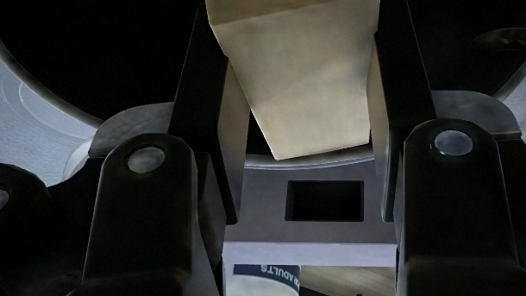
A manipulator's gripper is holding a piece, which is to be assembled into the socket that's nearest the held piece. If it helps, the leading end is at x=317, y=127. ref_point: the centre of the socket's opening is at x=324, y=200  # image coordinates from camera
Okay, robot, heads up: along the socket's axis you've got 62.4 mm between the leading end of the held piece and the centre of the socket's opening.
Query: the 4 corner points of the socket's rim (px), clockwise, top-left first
x=291, y=182, x=360, y=182, x=360, y=220, x=288, y=219

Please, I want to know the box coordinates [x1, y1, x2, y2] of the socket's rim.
[288, 182, 360, 220]

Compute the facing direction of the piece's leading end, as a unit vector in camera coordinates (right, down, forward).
[0.07, 0.22, 0.97]

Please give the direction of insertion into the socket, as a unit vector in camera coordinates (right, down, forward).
[0.08, 0.50, 0.86]

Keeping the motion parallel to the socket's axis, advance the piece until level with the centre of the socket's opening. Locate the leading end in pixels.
x=330, y=229

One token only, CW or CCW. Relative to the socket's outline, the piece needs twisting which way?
CW

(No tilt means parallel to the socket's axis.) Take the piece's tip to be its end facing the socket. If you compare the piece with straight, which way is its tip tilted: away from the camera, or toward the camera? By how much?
Away from the camera, 17 degrees

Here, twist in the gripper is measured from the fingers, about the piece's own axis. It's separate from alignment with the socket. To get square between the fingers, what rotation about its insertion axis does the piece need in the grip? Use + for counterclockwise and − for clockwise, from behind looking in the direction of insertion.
-9°

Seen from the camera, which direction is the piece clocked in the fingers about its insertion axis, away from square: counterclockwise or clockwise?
counterclockwise

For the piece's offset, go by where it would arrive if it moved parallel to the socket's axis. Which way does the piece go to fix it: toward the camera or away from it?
Away from the camera, 11.9 mm.

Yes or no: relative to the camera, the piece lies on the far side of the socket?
No
